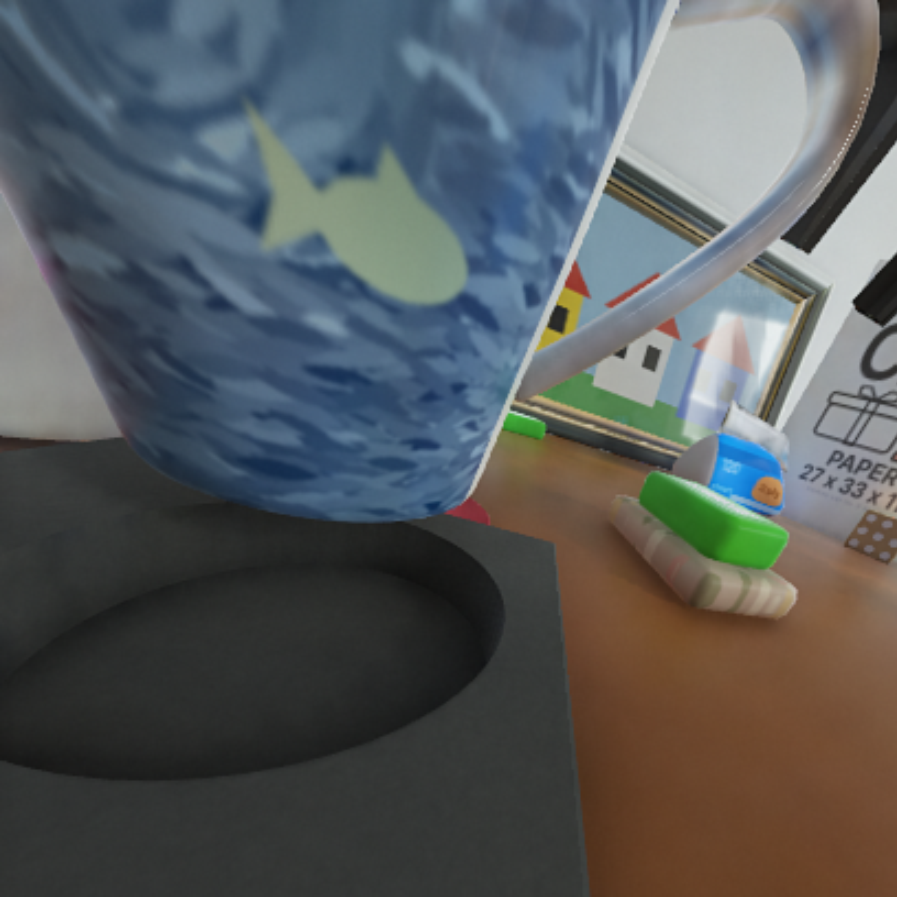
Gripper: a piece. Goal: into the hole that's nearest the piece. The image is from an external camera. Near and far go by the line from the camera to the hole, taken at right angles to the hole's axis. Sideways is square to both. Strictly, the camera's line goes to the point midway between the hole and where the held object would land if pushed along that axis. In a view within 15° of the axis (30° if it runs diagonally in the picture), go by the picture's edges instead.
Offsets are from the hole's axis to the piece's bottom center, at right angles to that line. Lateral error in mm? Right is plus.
4.0 mm
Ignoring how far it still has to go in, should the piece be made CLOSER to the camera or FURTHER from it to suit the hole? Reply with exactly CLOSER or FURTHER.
CLOSER
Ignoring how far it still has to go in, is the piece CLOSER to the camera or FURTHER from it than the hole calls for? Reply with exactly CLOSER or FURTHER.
FURTHER
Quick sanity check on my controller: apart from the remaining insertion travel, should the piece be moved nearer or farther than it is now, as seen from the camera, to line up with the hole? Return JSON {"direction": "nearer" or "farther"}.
{"direction": "nearer"}
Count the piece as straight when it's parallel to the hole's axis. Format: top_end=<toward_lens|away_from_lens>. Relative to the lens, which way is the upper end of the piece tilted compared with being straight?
top_end=toward_lens
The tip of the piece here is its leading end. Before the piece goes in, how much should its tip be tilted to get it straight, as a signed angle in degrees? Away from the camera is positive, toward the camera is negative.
-5°
